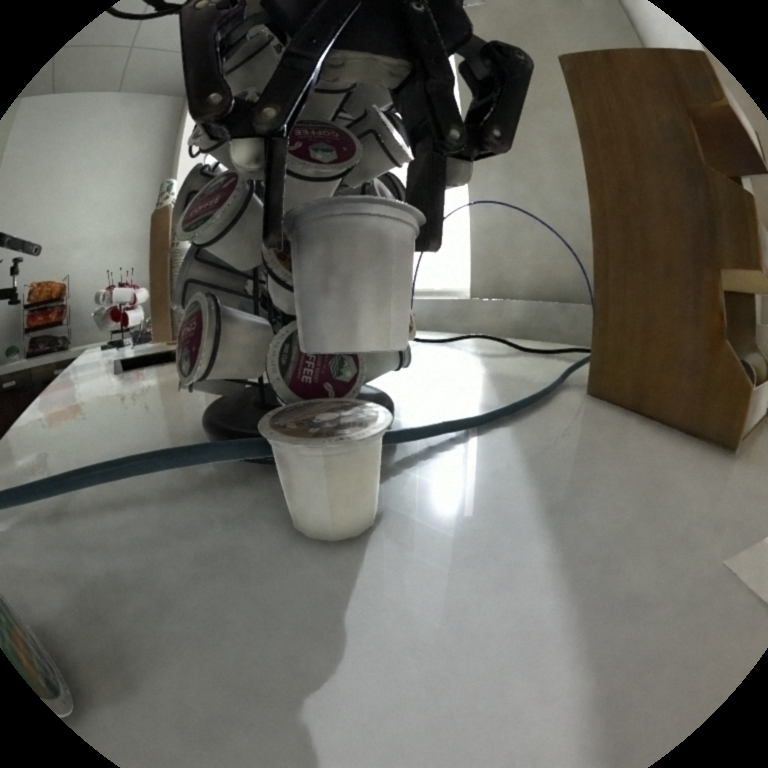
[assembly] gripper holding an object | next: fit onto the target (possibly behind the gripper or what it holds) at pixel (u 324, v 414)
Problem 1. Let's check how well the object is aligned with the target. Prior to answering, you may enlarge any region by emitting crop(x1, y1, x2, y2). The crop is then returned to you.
crop(170, 190, 540, 560)
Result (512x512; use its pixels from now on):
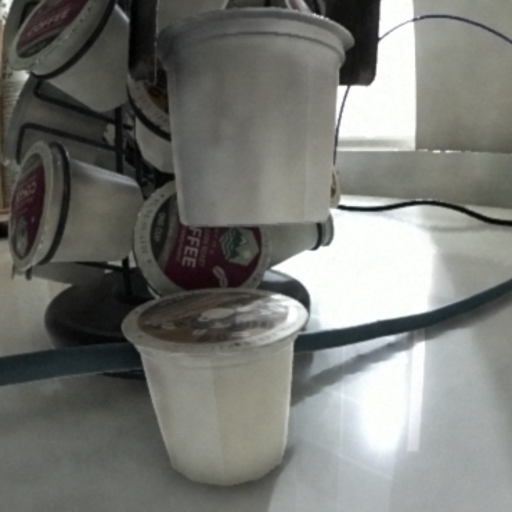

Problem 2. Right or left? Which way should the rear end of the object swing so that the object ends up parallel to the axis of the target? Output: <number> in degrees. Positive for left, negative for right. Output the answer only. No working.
0

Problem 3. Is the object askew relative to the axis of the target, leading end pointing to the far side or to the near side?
near side

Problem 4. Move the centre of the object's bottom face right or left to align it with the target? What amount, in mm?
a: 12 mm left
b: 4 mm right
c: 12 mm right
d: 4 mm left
a

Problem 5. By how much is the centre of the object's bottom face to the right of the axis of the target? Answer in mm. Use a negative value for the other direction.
+12

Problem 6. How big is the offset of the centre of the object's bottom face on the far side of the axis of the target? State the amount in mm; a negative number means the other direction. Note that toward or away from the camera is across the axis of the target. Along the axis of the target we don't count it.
-5

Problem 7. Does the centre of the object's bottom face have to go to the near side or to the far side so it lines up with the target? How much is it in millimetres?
5 mm to the far side

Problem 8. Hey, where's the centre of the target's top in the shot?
(214, 311)

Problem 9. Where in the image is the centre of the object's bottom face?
(255, 221)

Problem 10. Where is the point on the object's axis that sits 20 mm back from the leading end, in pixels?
(253, 141)

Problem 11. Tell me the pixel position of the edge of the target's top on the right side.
(306, 305)

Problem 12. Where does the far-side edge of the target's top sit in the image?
(216, 285)

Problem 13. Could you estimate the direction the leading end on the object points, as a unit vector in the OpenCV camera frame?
[0.02, 0.99, 0.16]

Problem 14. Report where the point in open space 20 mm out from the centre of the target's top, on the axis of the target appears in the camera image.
(209, 238)

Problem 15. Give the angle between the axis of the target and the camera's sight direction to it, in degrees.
71

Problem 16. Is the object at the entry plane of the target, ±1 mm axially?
no

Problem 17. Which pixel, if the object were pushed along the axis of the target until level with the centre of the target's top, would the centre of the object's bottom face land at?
(258, 314)

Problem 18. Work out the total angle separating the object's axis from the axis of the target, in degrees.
5
